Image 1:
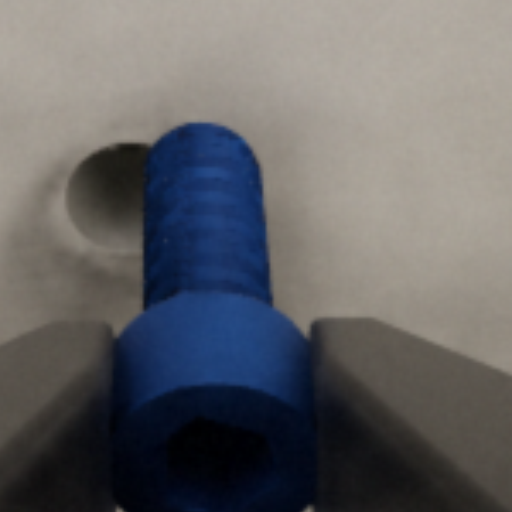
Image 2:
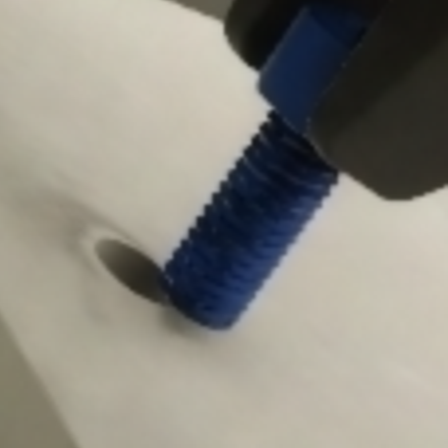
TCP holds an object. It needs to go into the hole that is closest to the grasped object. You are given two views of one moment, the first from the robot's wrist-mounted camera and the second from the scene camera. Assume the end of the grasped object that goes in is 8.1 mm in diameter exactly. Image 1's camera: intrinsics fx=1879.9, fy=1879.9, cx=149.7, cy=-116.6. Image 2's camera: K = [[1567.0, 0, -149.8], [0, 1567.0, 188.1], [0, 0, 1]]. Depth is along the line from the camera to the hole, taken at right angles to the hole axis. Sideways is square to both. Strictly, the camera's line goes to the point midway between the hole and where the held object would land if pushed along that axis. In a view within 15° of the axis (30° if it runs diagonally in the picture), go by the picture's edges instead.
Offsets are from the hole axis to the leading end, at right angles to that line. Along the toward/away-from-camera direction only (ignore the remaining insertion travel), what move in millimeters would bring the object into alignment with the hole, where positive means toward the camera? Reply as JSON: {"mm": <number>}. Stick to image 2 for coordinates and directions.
{"mm": -1.6}
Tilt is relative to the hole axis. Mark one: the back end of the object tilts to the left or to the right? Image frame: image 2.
left
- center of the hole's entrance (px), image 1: (130,200)
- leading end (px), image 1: (201,171)
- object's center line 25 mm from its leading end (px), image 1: (213,431)
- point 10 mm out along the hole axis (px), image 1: (131,284)
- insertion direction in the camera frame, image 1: [-0.01, -0.40, 0.92]
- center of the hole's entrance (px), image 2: (137,270)
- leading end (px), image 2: (194,302)
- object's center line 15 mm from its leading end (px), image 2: (287,169)
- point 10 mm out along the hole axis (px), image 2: (202,187)
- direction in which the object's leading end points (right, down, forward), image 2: [-0.43, 0.78, 0.45]
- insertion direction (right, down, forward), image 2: [-0.49, 0.76, 0.43]
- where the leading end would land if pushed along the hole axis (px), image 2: (184,314)
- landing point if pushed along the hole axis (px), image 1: (201,159)
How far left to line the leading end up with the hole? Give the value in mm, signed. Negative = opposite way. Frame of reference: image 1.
5.1
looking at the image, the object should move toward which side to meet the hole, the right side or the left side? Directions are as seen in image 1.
the left side
